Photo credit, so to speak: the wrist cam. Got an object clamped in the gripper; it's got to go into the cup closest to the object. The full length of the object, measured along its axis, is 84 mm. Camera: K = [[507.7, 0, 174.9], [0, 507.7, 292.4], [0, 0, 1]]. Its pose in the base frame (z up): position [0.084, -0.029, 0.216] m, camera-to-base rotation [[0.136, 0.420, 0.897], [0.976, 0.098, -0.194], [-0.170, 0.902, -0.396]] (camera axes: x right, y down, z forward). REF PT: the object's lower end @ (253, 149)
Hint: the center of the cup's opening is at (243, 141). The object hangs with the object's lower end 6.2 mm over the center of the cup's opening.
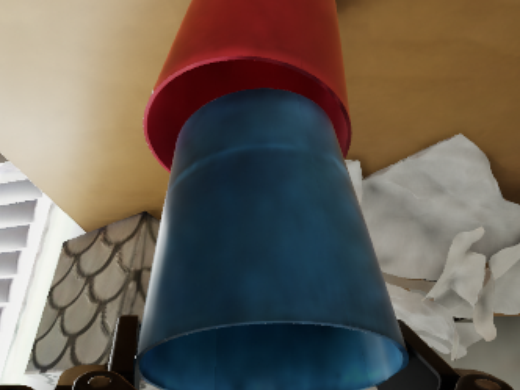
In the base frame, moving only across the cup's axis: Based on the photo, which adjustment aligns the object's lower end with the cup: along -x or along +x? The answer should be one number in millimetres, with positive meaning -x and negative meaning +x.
-3.2
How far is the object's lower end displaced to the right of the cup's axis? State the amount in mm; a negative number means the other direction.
4.0
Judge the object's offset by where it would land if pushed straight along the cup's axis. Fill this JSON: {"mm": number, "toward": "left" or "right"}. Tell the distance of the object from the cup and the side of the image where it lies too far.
{"mm": 4.0, "toward": "right"}
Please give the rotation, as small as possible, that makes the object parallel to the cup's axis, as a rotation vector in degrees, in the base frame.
[9, 1, 0]
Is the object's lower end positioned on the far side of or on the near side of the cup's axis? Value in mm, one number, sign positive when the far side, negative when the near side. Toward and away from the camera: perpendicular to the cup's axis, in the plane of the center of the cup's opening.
-3.7
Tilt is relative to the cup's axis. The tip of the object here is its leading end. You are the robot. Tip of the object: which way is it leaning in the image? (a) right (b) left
b
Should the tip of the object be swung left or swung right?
It should be swung right.
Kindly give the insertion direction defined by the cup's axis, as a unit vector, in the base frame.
[0.00, 0.00, -1.00]
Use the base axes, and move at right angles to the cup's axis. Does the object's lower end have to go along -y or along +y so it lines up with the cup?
-y
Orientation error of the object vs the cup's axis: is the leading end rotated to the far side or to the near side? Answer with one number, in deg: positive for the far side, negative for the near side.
2
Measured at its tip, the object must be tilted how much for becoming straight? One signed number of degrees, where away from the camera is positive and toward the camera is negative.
-2°
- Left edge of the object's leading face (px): (175, 149)
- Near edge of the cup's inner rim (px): (254, 59)
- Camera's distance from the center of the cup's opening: 20.0 cm
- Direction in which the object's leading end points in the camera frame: [0.02, -0.90, 0.44]
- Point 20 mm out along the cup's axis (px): (237, 184)
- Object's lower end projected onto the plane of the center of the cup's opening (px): (255, 135)
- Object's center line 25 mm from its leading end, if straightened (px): (245, 206)
